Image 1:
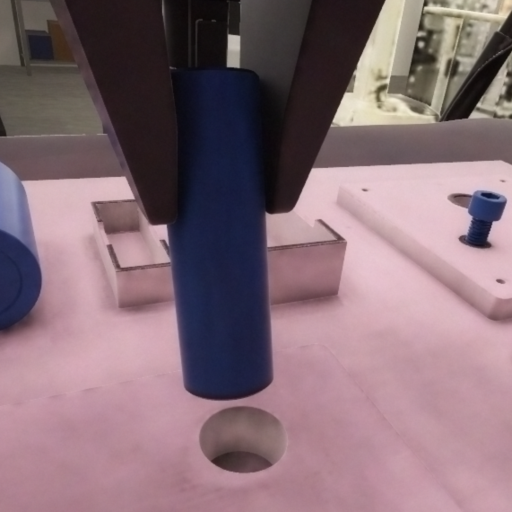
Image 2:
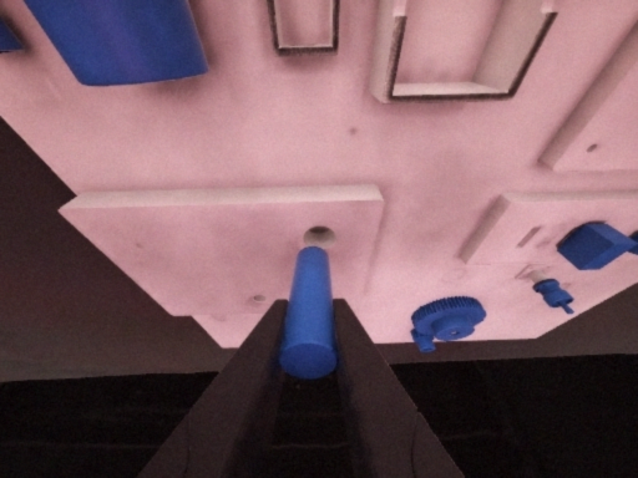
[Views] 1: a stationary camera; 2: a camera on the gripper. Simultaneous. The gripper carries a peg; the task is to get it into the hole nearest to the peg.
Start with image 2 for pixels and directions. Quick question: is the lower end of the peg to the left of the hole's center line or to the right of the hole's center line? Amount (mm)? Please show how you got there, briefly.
Leading end at (312, 260), hole at (319, 238)
Gap along the axis ≈ 15.1 mm
Pushed straight in, it lands at (312, 238)
Its miss has a component of 6.8 px to the left
Scale that way ≈ 1.88 px/mm
Offset = 6.8 / 1.88 = 3.6 mm
Answer: left, 3.6 mm
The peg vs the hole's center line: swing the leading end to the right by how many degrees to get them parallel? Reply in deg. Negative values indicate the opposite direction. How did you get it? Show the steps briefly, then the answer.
Leading end at (312, 260)
50 mm back along its center line: (308, 361)
If it were straight, that would be at (312, 385)
The difference has a component of 2.6 px to the left
At about 3.5 px/mm, that's 2.6 / 3.5 = 0.7 mm
Its rear end leans asin(0.7 / 50) = 1° that way, so its leading end points to the right
Answer: -1
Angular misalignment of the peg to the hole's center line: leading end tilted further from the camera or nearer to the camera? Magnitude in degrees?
further, 17°
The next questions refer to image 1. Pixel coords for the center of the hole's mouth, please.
(243, 436)
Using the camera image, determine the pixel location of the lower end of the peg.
(229, 381)
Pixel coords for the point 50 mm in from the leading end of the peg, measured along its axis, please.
(205, 75)
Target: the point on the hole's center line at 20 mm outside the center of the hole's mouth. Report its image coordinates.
(250, 356)
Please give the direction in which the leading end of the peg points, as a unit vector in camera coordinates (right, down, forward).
[0.04, 0.95, 0.29]
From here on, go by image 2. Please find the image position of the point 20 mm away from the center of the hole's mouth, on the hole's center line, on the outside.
(320, 268)
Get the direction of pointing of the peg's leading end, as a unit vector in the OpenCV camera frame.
[-0.01, -0.45, 0.89]
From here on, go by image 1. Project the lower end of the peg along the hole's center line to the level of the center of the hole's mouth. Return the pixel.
(225, 440)
